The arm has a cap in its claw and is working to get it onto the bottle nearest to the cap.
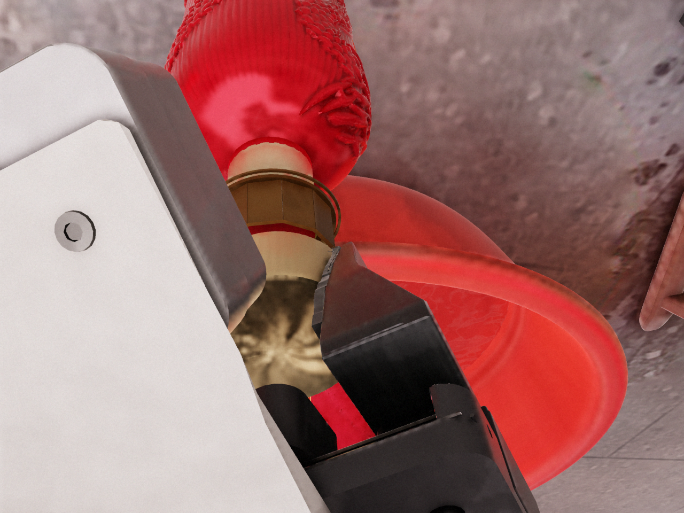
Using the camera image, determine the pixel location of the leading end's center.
(277, 295)

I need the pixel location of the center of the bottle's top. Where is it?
(274, 264)

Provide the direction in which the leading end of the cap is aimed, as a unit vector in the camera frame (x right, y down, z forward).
[-0.10, -0.58, 0.81]

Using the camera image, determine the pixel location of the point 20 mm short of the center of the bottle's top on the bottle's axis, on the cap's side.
(275, 314)

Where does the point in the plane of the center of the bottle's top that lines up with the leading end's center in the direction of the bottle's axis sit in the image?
(276, 259)

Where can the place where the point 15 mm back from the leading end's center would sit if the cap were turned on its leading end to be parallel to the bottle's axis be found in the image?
(278, 335)

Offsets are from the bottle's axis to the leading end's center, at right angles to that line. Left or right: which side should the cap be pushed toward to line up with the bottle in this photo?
left

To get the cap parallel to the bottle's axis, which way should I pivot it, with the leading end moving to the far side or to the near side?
near side

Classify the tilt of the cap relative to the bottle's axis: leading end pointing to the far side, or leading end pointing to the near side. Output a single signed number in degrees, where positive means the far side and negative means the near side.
+14

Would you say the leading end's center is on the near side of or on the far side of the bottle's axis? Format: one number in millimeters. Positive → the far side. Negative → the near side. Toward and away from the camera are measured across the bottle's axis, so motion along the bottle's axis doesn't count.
-2

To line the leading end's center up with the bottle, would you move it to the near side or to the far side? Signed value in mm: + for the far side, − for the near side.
+2

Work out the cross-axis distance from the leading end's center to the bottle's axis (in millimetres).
2
